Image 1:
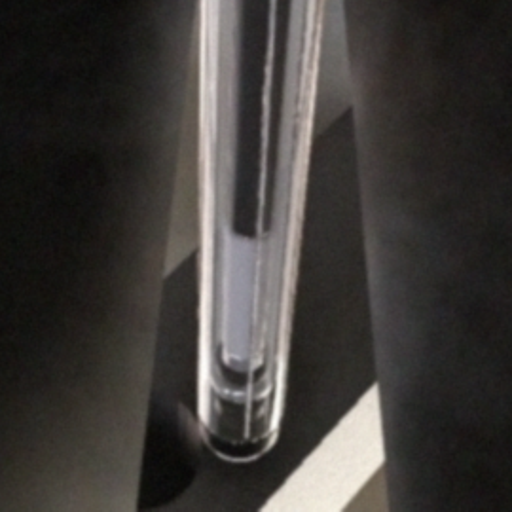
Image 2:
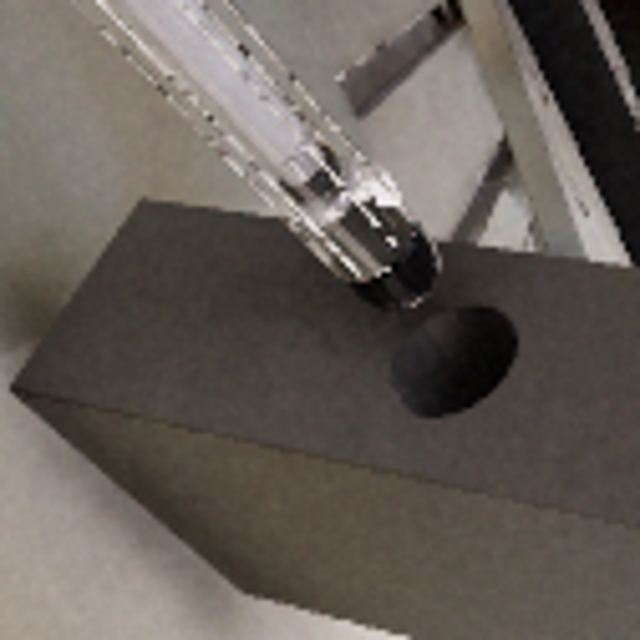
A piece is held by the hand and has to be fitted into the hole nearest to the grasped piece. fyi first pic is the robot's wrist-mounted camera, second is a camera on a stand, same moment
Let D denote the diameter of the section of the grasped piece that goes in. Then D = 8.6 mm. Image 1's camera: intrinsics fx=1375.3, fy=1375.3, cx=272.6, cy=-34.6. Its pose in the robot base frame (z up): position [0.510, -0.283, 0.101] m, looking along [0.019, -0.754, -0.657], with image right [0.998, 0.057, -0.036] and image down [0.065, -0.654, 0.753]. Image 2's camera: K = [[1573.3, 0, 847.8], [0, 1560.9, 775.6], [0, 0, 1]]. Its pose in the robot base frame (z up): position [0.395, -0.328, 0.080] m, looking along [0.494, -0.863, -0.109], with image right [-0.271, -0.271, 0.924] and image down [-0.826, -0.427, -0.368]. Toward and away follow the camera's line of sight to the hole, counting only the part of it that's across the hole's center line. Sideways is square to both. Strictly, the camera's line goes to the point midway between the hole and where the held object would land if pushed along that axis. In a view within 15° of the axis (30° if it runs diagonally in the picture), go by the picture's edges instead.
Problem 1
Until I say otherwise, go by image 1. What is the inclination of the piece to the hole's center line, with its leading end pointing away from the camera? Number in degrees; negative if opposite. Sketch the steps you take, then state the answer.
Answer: Leading end at (239, 428)
50 mm back along its center line: (256, 112)
If it were straight, that would be at (265, 160)
The difference has a component of 49.4 px farther from the camera
At about 11.0 px/mm, that's 49.4 / 11.0 = 4.5 mm
Its tail end leans asin(4.5 / 50) = 5° that way, so its leading end points closer to the camera
Final answer: -5
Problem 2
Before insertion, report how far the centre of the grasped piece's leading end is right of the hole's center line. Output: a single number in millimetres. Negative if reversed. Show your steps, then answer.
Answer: Leading end at (239, 428), hole at (140, 448)
Gap along the axis ≈ 1.8 mm
Pushed straight in, it lands at (238, 435)
Its miss has a component of 97.3 px right
Scale that way ≈ 9.74 px/mm
Offset = 97.3 / 9.74 = 10.0 mm
Final answer: 10.0
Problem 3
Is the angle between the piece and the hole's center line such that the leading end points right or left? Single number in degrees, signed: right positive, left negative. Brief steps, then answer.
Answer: Leading end at (239, 428)
50 mm back along its center line: (256, 112)
If it were straight, that would be at (265, 160)
The difference has a component of 8.3 px left
At about 13.14 px/mm, that's 8.3 / 13.14 = 0.6 mm
Its tail end leans asin(0.6 / 50) = 1° that way, so its leading end points right
Final answer: 1
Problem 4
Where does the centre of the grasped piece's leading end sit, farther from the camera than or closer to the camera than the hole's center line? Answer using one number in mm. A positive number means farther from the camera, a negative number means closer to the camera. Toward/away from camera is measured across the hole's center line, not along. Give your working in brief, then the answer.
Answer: Image 1: leading end at (239, 428), hole at (140, 448)
Image 2: leading end at (407, 280), hole at (452, 360)
Let g be the gap along the axis, d the offset away from image 1's camera, and s the offset to the right in image 1
s ≈ 10.0 mm
In image 1 it looks 1.2 mm out along the axis: 0.37 g + 0.93 d - 0.08 s = 1.2
In image 2 it looks 7.8 mm out along the axis: 0.77 g + 0.16 d + 0.62 s = 7.8
Solving: g = 1.8 mm, d = 1.4 mm
Final answer: 1.4
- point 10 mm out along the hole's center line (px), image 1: (139, 408)
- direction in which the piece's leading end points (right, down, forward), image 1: [-0.04, 0.72, 0.69]
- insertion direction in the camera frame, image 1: [-0.06, 0.65, 0.75]
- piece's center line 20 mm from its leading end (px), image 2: (258, 117)
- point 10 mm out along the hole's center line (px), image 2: (393, 281)
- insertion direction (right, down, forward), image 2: [0.27, 0.43, 0.86]
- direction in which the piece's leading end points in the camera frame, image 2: [0.35, 0.38, 0.86]
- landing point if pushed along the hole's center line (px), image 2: (417, 294)
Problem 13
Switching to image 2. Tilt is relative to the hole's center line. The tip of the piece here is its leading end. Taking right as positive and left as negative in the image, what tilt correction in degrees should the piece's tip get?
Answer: -5°
